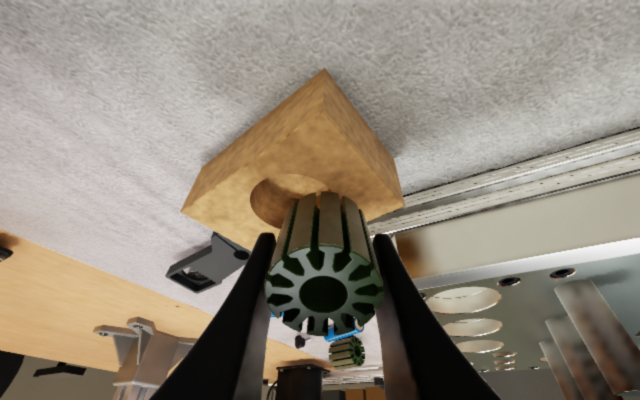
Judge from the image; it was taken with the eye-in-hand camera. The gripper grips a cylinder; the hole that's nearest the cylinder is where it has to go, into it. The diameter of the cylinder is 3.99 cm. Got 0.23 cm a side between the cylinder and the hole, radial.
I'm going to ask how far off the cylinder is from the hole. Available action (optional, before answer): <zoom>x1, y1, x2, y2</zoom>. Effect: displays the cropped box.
<zoom>160, 150, 410, 400</zoom>
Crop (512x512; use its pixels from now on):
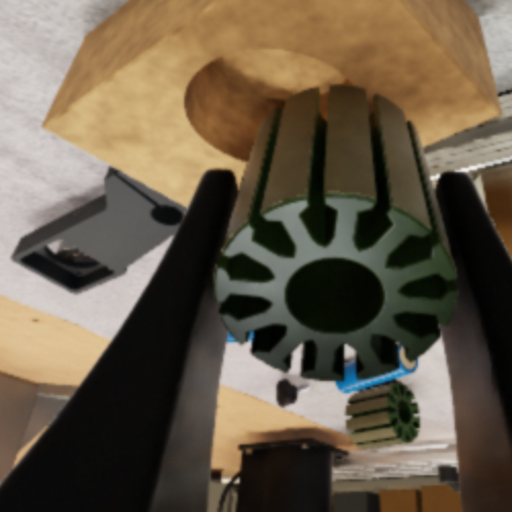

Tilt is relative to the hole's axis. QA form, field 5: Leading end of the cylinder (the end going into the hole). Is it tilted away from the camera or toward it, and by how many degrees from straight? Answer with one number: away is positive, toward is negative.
23.3°

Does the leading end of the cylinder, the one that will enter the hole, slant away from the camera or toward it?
away

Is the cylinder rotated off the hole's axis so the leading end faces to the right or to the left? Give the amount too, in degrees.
Right, 1.6 deg

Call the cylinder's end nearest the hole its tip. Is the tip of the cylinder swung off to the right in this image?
Yes.

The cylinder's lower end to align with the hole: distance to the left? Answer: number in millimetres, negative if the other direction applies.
+15.9

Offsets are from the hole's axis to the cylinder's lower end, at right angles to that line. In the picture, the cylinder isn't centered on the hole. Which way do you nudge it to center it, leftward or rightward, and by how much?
Leftward, 15.9 mm

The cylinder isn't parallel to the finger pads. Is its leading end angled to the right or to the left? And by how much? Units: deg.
Right, 1.2 deg
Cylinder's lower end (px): (337, 162)
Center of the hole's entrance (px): (274, 114)
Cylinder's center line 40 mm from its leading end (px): (335, 286)
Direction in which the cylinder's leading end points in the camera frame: [0.02, -0.42, 0.91]
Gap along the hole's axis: 14.0 mm
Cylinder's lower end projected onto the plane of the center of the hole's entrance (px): (338, 117)
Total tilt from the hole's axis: 23.4 deg
